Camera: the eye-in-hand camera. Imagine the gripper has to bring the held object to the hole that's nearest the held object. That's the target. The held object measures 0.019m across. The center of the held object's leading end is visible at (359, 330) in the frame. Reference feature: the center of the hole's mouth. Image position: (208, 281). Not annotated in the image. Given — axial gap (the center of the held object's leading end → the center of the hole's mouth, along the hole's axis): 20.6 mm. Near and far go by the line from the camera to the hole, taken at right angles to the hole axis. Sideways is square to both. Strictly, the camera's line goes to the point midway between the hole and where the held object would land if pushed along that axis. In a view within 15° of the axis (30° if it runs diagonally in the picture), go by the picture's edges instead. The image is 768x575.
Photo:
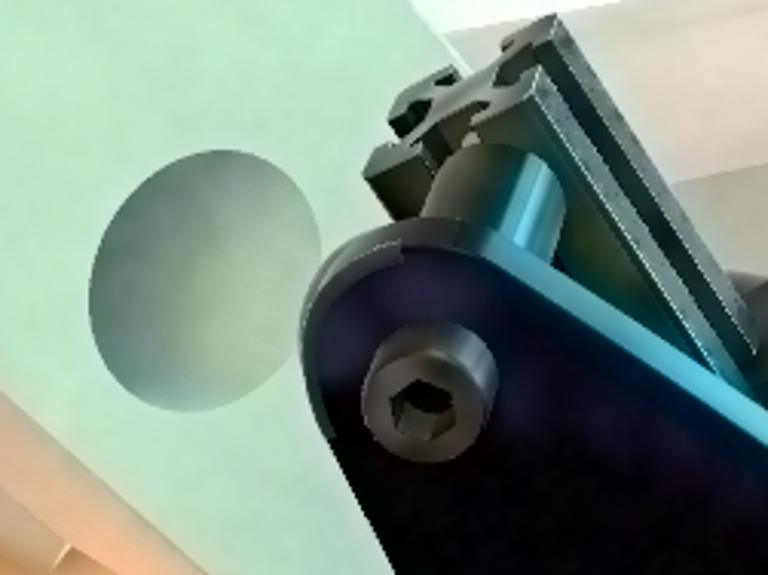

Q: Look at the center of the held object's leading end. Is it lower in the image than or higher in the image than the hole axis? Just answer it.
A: Higher
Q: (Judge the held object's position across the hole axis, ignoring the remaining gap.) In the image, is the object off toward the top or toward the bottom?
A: Top
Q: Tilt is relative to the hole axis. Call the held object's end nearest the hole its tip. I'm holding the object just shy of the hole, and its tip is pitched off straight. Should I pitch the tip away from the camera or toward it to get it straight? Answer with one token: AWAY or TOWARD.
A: AWAY
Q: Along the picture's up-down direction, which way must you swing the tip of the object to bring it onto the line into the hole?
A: Upward
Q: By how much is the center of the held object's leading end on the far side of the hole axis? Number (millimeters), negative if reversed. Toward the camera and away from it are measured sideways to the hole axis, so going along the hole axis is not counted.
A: 1.4
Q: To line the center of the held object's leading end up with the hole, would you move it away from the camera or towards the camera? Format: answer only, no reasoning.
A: Towards
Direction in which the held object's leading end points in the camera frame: [-0.79, -0.02, 0.61]
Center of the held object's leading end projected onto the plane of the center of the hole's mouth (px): (227, 273)
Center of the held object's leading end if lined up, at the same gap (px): (340, 338)
